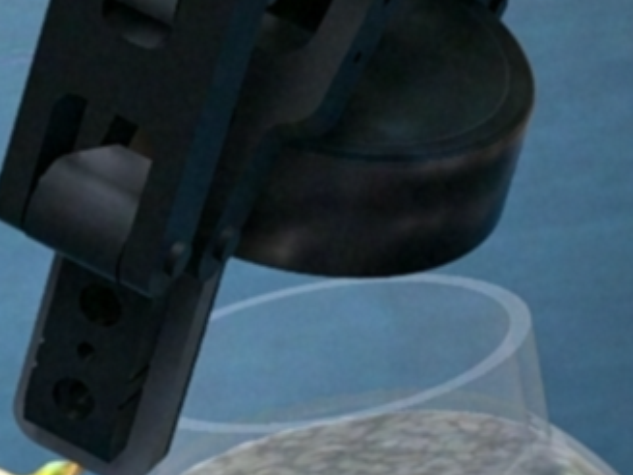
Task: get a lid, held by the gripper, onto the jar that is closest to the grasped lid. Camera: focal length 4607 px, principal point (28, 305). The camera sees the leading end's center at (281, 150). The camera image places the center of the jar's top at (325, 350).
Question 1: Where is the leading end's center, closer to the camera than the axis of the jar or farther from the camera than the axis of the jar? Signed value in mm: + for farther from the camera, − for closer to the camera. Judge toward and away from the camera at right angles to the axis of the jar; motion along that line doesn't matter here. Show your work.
Leading end at (281, 150), jar at (325, 350)
Gap along the axis ≈ 31.3 mm
Pushed straight on, it lands at (319, 351)
Its miss has a component of 0.2 px closer to the camera
Scale that way ≈ 2.35 px/mm
Offset = 0.2 / 2.35 = 0.1 mm
=> -0.1

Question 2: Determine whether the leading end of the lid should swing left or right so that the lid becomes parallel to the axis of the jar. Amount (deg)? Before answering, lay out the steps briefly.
Leading end at (281, 150)
10 mm back along its center line: (298, 91)
If it were straight, that would be at (269, 84)
The difference has a component of 27.0 px right
At about 7.02 px/mm, that's 27.0 / 7.02 = 3.8 mm
Its back end leans asin(3.8 / 10) = 22° that way, so its leading end points left
=> right, 22°

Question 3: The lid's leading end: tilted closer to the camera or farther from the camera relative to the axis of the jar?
farther
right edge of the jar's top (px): (531, 311)
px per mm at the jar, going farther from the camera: 2.3
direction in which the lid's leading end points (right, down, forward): [-0.21, 0.81, 0.54]
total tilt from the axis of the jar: 27°
